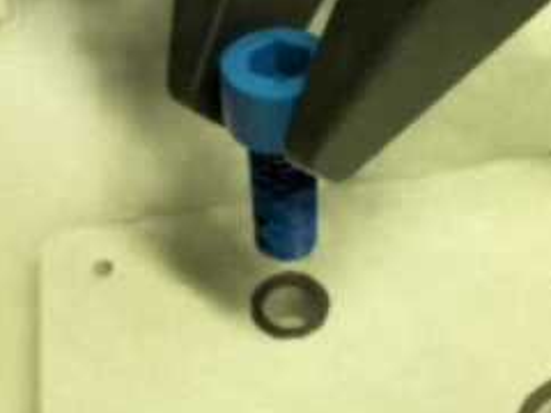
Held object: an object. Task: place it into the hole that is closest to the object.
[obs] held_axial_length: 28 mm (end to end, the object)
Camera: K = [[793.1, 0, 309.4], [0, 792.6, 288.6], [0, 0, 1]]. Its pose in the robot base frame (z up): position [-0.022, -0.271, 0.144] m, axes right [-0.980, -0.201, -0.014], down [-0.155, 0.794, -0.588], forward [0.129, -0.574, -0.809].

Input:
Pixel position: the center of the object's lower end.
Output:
(286, 240)

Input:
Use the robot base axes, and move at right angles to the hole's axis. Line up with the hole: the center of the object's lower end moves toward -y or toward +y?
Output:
-y

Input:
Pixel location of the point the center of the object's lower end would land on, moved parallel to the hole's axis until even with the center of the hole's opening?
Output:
(291, 324)

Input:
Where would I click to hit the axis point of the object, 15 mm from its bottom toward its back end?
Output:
(282, 154)

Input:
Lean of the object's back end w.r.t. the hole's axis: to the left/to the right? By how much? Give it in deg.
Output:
1° right

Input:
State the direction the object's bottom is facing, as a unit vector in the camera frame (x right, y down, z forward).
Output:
[0.00, 0.64, 0.77]

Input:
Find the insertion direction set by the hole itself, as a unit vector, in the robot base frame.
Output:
[0.00, 0.00, -1.00]

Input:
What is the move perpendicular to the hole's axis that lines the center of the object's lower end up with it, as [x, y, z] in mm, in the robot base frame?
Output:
[1.0, -3.7, 0.0]

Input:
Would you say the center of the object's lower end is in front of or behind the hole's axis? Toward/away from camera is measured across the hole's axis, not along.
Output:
In front

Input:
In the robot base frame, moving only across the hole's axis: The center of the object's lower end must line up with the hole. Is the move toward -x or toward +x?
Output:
+x

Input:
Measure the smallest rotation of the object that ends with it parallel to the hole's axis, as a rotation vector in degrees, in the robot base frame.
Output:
[-4, 0, 0]

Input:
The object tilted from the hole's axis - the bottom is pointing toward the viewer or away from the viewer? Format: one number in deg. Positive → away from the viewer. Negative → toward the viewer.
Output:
-4

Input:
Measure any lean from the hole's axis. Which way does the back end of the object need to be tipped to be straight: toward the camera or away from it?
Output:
The back end needs to be tipped toward the camera.

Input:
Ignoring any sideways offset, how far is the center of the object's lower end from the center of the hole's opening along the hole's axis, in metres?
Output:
0.0206 m

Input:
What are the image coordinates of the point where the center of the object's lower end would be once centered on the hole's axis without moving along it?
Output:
(285, 219)

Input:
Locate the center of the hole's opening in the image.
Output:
(290, 304)

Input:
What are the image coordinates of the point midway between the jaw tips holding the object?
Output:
(268, 150)
